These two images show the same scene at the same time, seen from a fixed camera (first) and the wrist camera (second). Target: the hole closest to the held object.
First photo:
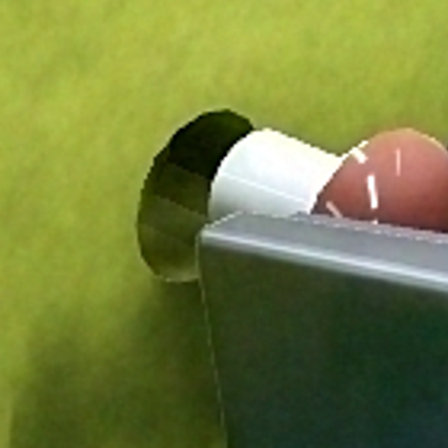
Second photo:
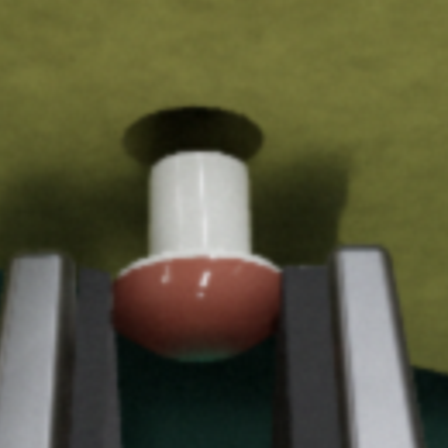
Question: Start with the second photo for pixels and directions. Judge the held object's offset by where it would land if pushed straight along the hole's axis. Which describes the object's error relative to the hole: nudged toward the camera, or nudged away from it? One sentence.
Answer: It's nudged toward the camera.
